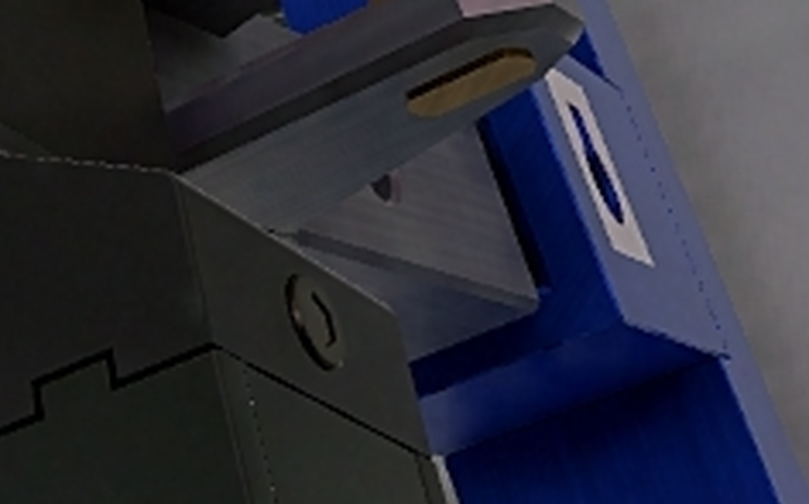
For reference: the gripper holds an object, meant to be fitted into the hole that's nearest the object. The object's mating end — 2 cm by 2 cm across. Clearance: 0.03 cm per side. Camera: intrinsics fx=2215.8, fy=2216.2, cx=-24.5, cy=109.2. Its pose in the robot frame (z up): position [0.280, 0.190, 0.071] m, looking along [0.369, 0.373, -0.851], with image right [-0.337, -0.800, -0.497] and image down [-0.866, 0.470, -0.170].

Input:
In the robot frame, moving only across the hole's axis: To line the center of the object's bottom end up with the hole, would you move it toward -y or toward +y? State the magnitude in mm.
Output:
1 mm +y
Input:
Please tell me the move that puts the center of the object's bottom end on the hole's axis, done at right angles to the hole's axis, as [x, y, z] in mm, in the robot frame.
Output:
[3.6, 0.8, 0.0]
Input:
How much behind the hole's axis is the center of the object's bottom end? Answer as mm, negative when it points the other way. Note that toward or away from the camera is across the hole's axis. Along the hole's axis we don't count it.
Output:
-3
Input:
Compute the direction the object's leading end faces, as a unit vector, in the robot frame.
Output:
[-0.03, -0.06, -1.00]
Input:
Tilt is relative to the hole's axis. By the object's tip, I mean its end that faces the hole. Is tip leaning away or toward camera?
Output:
toward
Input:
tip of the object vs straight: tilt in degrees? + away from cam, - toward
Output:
-4°
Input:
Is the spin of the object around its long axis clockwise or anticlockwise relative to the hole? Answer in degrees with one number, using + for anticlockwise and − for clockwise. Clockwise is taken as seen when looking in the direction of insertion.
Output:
0
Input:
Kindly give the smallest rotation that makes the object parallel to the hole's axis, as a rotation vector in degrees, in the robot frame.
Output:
[3, -2, 0]
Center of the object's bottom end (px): (410, 248)
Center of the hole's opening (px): (402, 223)
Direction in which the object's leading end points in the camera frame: [0.55, 0.17, 0.82]
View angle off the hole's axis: 20°
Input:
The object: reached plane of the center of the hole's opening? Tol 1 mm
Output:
No
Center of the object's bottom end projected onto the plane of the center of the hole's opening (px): (426, 253)
